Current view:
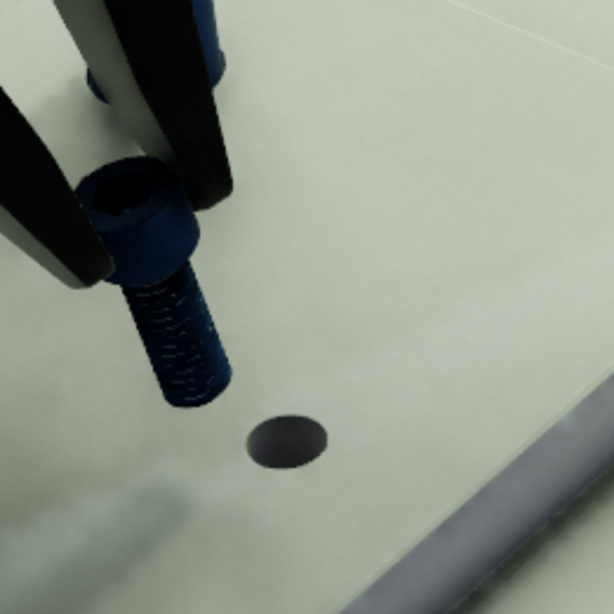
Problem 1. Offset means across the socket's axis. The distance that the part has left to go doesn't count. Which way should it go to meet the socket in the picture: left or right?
Right

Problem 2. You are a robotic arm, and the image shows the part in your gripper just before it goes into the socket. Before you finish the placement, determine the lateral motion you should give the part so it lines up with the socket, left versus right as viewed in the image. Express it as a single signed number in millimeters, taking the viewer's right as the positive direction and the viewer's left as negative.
+8.7 mm

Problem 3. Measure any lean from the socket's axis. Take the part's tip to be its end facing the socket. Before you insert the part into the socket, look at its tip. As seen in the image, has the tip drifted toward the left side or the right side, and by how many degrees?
The right side, 10 degrees

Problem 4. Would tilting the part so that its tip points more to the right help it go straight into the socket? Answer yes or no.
no
